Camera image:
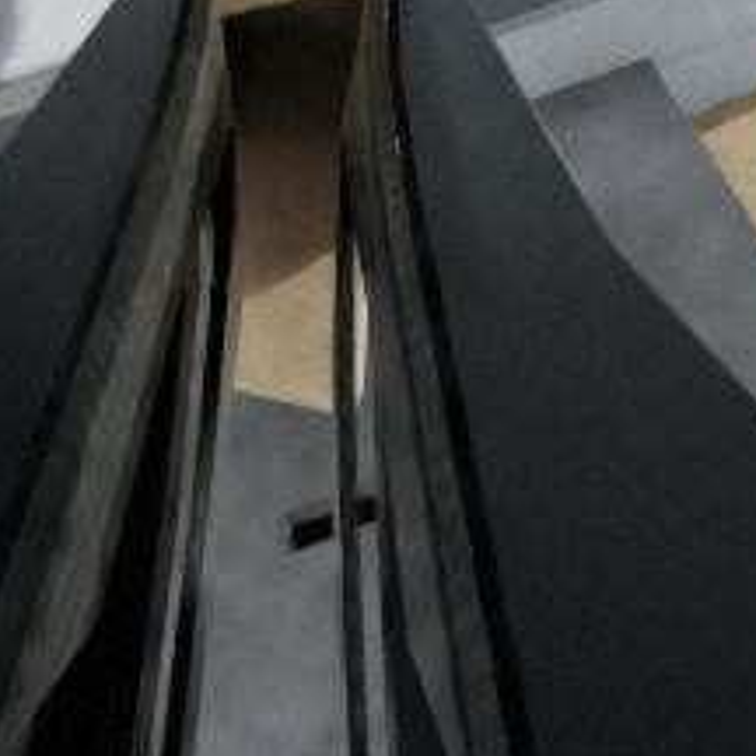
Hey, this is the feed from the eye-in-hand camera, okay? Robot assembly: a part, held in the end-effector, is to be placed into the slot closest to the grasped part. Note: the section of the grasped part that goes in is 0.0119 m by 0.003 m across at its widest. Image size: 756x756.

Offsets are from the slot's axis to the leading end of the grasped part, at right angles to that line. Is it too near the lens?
Yes
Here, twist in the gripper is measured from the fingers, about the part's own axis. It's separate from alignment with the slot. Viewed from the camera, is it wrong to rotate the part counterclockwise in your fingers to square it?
No
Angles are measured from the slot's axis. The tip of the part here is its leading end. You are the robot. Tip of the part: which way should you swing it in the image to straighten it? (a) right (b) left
a
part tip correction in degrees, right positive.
10
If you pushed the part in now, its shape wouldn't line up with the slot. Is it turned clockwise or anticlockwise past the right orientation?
It's turned clockwise past it.
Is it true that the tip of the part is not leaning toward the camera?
Yes
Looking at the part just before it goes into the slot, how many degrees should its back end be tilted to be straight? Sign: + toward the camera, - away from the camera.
-8°
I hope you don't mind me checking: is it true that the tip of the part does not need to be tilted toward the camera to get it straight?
No
